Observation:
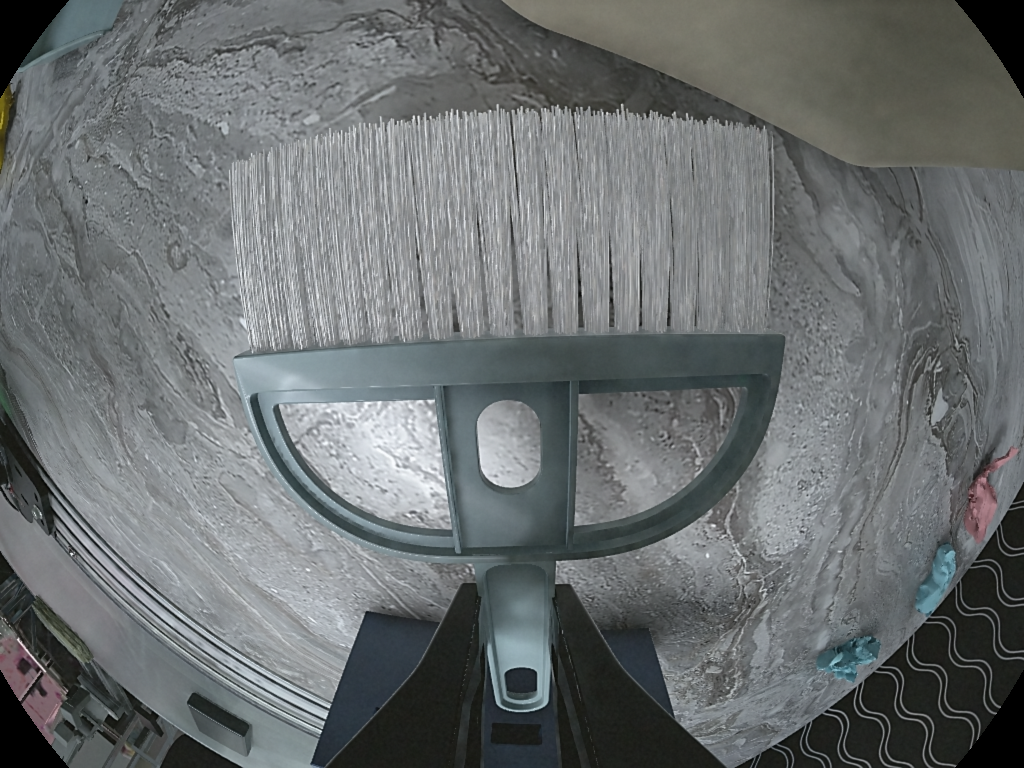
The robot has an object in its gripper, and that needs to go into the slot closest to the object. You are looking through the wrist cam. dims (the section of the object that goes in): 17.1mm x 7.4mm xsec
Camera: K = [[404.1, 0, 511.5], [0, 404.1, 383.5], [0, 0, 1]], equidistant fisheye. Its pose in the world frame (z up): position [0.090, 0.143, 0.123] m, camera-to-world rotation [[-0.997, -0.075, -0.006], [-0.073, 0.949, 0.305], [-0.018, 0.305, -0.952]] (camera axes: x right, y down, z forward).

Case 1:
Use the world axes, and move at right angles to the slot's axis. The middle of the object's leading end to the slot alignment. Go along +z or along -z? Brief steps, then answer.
Move right ≈ 0.2 mm, along [-0.98, 0.00, 0.18]
Move to the far side ≈ -1.8 mm, along [-0.18, 0.00, -0.98]
z: 0.2 × 0.18 + -1.8 × -0.98 = 1.8 mm
So: +z
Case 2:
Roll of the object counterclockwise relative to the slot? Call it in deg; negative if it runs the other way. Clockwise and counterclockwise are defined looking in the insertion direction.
1
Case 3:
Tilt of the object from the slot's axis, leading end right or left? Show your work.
Leading end at [523, 703]
50 mm back along its center line: [516, 623]
If it were straight, that would be at [540, 619]
The difference has a component of 23.4 px left
At about 3.9 px/mm, that's 23.4 / 3.9 = 6.0 mm
Its rear end leans asin(6.0 / 50) = 7° that way, so its leading end points right
So: Right
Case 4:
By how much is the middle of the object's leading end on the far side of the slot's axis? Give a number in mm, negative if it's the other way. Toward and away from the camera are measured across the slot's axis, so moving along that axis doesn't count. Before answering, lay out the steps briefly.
Leading end at [523, 703], slot at [516, 734]
Gap along the axis ≈ 25.6 mm
Pushed straight in, it lands at [516, 730]
Its miss has a component of 3.9 px to the far side
Scale that way ≈ 2.14 px/mm
Offset = 3.9 / 2.14 = 1.8 mm
So: 1.8
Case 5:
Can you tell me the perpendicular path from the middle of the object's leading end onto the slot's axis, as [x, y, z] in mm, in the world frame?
[0.1, 0.0, 1.8]
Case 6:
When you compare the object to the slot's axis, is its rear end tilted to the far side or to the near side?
Near side
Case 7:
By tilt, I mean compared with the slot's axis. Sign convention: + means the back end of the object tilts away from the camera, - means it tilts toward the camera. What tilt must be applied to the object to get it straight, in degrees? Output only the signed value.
+3
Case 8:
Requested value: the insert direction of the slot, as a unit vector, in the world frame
[0.00, 1.00, 0.00]
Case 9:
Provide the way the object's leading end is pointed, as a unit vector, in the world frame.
[-0.13, 0.99, -0.03]
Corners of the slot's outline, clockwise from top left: [491, 722], [541, 724], [542, 744], [490, 743]
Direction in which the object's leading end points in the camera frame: [0.05, 0.94, 0.33]
